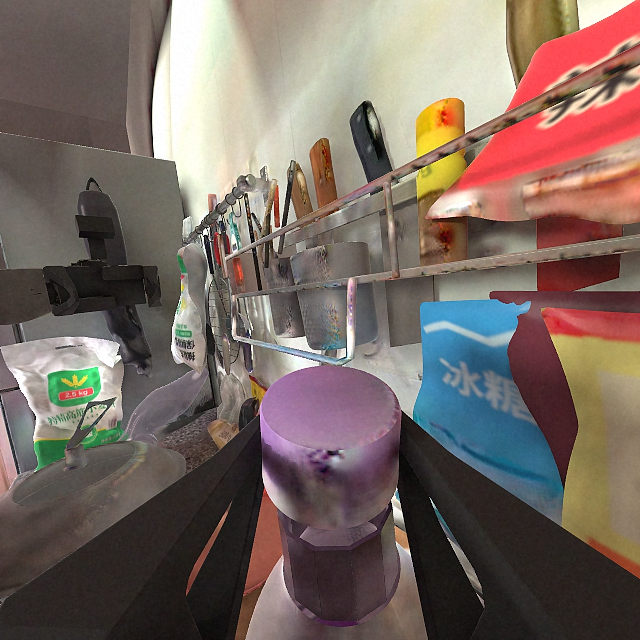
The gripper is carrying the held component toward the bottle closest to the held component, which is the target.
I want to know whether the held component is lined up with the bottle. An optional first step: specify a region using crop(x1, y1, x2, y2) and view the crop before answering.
crop(240, 350, 530, 640)
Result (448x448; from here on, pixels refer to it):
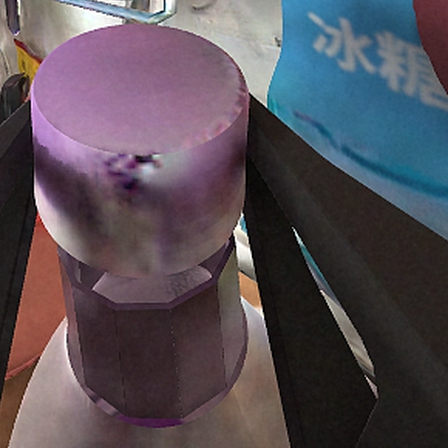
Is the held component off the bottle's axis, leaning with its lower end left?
Yes
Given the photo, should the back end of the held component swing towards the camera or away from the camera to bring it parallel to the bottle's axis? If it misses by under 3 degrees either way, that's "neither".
Away
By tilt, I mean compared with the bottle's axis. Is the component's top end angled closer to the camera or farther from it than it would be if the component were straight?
It's angled closer to the camera.
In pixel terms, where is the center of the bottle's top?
(145, 227)
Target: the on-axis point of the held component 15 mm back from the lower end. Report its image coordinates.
(138, 120)
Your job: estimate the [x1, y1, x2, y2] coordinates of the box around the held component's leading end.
[34, 103, 244, 279]
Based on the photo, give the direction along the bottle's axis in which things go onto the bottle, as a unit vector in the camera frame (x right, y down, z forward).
[0.11, 0.99, 0.12]
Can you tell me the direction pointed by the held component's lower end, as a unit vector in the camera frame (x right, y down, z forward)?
[0.01, 0.94, 0.33]
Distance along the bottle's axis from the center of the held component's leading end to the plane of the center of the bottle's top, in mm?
15 mm
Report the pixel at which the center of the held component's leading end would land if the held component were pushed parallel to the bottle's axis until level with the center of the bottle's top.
(145, 227)
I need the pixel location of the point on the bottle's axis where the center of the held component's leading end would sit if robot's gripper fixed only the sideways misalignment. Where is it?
(139, 171)
